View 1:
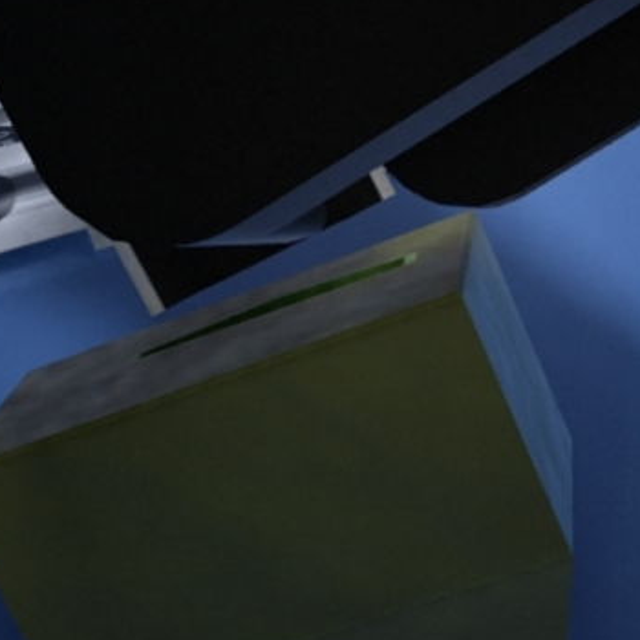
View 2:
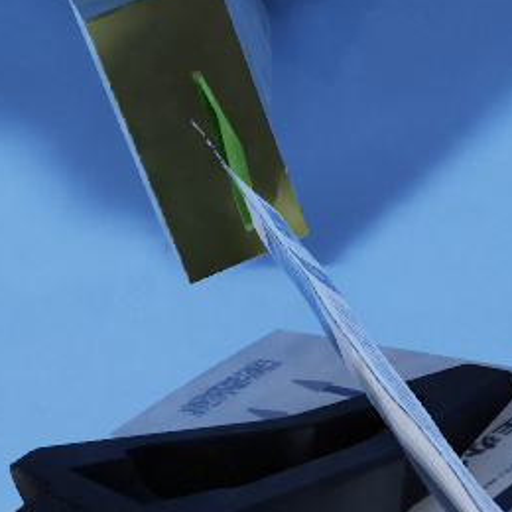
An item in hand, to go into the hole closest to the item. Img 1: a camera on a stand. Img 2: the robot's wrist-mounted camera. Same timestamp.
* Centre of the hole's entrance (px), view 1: [270, 306]
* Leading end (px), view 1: [274, 254]
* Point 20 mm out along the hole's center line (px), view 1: [184, 117]
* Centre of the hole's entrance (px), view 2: [230, 150]
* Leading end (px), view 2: [234, 178]
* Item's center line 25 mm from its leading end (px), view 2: [266, 224]
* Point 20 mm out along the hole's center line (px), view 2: [258, 189]
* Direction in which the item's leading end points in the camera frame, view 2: [-0.24, -0.30, 0.92]
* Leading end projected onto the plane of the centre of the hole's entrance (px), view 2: [227, 169]
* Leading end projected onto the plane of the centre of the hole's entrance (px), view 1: [296, 302]
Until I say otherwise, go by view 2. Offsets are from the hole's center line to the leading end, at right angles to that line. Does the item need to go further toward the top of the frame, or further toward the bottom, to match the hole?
Further toward the top
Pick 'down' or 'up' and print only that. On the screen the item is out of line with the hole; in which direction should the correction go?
up
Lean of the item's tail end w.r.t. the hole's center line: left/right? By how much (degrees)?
1° left
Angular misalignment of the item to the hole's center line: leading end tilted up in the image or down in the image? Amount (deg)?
3° down
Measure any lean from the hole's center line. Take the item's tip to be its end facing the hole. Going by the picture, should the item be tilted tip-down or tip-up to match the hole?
tip-up
